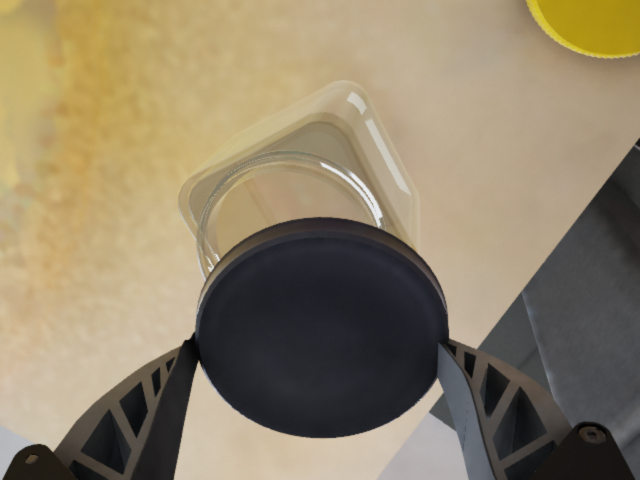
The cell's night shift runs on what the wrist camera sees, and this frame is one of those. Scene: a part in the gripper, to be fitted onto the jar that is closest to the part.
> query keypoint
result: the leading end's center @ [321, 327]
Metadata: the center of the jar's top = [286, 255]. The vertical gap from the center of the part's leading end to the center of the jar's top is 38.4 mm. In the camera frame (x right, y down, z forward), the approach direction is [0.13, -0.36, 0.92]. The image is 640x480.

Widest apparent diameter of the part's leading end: 250 px
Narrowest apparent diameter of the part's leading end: 206 px
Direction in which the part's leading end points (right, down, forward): [0.00, -0.47, 0.88]
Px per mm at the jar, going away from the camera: 2.6
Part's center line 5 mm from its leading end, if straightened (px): [319, 336]
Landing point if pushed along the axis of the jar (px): [336, 274]
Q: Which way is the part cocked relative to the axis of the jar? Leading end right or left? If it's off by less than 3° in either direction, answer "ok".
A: Left
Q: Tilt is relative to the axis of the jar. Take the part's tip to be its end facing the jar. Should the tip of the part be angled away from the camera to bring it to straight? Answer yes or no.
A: yes
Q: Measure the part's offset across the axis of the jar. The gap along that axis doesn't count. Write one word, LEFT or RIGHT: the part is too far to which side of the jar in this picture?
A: RIGHT
